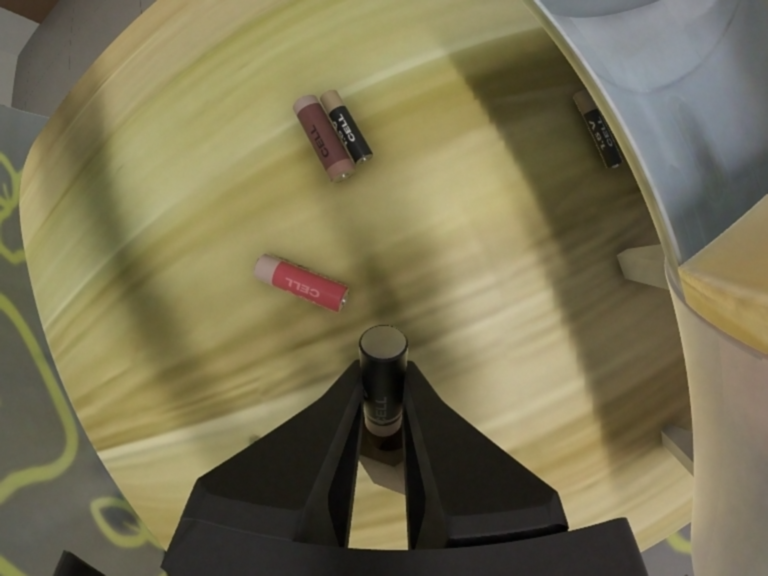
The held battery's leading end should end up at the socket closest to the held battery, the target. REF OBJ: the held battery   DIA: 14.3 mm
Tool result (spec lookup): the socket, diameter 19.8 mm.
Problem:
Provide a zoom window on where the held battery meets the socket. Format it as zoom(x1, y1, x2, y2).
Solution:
zoom(300, 310, 480, 490)
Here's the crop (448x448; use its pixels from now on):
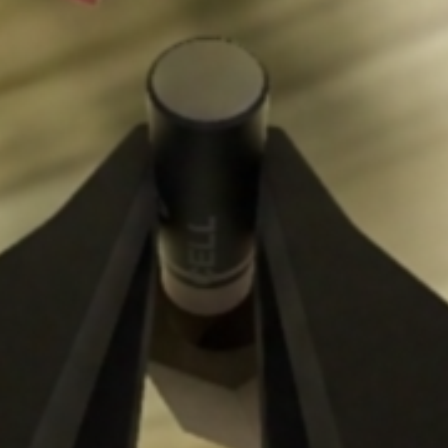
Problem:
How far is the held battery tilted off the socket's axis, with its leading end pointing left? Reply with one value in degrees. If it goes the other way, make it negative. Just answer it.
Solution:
9.8
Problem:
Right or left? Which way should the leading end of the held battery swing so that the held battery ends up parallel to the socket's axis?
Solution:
right
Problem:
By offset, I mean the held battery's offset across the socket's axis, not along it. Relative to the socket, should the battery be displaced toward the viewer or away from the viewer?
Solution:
Toward the viewer
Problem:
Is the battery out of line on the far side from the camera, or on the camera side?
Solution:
On the far side from the camera, 4 mm.
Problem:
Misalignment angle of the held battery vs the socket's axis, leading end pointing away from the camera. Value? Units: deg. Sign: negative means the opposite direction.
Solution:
7.3
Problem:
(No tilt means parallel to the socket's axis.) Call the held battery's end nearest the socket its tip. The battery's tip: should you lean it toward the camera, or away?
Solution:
toward
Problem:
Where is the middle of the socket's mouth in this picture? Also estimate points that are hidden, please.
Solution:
(226, 297)
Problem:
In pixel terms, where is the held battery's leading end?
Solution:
(207, 280)
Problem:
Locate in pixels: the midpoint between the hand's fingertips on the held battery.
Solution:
(208, 158)
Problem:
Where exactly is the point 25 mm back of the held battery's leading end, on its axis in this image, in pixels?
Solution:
(207, 197)
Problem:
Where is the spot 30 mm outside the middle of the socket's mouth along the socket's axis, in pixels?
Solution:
(185, 186)
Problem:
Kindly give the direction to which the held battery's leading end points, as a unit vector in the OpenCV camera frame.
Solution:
[0.00, 0.77, 0.64]
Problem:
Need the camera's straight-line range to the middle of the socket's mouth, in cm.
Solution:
13.9 cm
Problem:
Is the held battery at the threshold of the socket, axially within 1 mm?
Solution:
yes
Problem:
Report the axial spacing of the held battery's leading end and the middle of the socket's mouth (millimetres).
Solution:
1
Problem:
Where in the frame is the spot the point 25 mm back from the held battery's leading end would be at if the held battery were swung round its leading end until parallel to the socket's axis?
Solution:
(172, 189)
